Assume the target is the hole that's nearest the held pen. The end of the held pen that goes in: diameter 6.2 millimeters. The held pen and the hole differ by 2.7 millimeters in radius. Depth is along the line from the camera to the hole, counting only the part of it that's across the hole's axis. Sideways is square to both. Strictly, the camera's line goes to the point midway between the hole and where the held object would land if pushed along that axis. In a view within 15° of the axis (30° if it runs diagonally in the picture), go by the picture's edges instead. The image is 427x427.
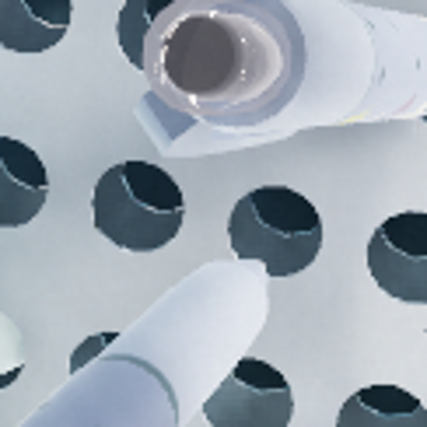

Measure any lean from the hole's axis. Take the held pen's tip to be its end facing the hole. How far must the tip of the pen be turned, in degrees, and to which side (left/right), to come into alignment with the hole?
7 degrees, left
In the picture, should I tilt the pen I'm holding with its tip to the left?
Yes
